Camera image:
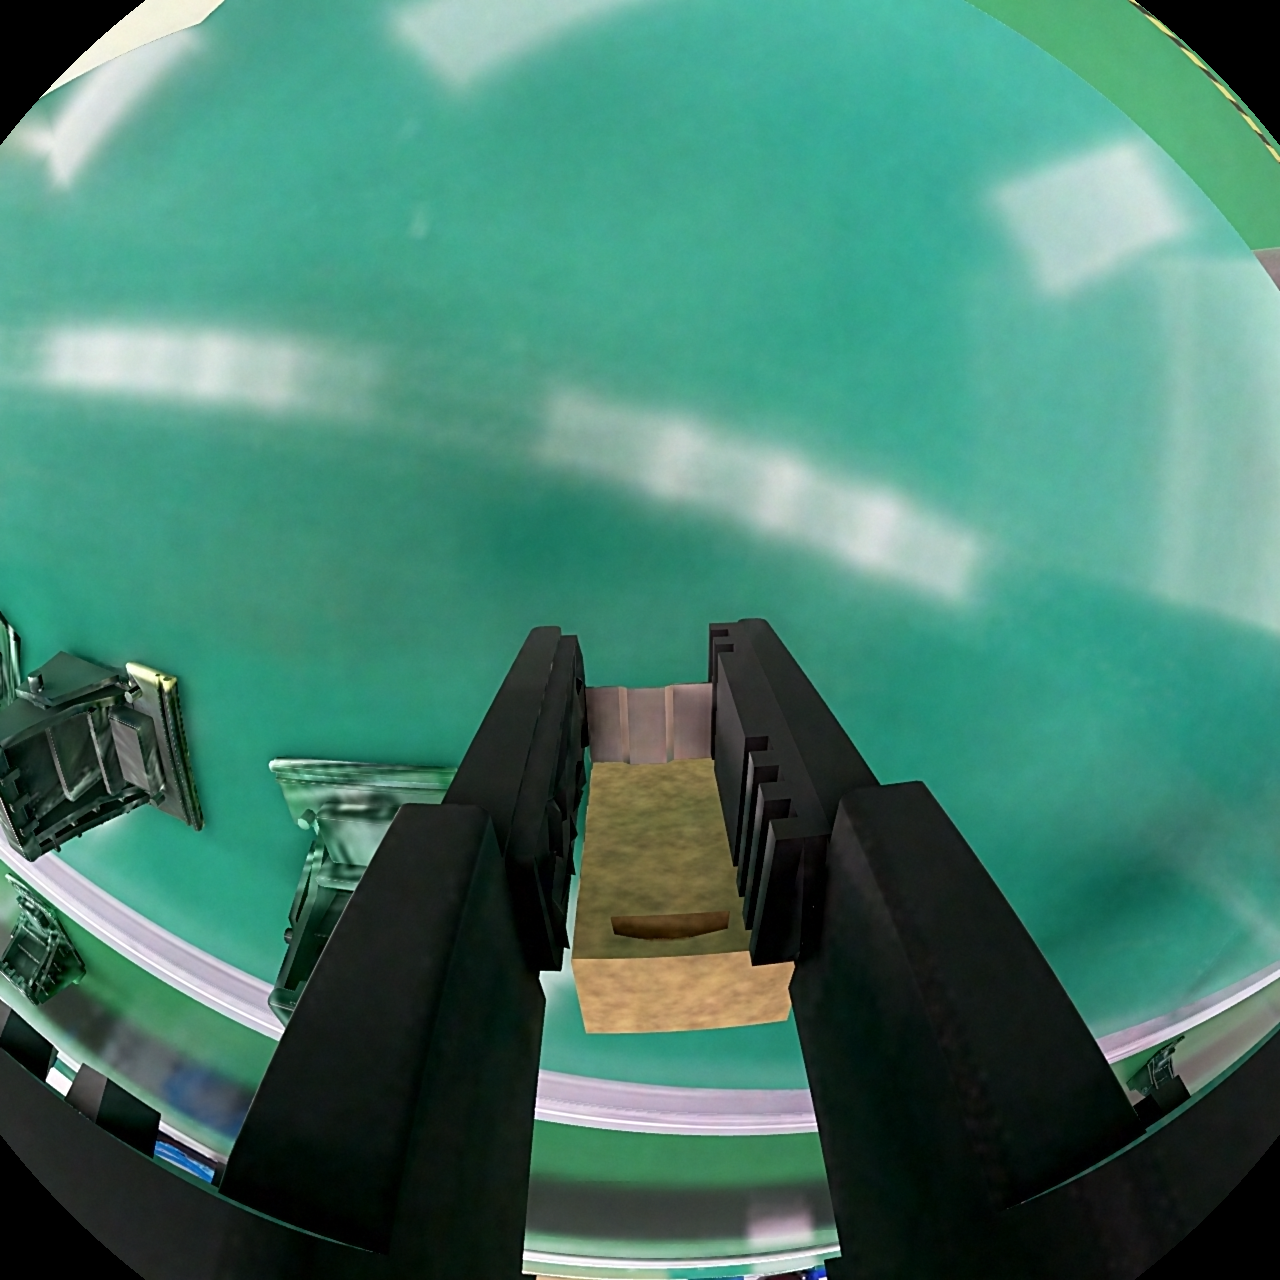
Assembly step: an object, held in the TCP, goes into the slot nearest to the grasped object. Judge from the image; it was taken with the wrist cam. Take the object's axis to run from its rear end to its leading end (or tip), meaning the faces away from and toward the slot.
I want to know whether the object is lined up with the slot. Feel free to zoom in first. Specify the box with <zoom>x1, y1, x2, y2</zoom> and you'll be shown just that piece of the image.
<zoom>390, 640, 790, 1040</zoom>
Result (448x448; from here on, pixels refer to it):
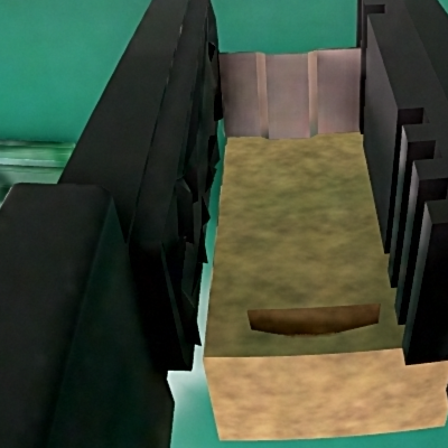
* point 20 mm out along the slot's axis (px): (313, 218)
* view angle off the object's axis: 63 degrees
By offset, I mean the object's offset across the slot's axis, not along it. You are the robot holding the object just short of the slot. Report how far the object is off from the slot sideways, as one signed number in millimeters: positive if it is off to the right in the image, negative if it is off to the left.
-1.9 mm
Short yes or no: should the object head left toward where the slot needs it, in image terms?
No
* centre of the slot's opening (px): (314, 321)
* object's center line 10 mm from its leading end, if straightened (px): (293, 53)
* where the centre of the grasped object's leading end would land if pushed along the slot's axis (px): (301, 322)
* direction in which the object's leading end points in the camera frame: [0.04, 0.97, 0.25]
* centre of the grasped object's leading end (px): (295, 132)
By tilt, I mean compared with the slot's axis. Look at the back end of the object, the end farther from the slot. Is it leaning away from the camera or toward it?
Away
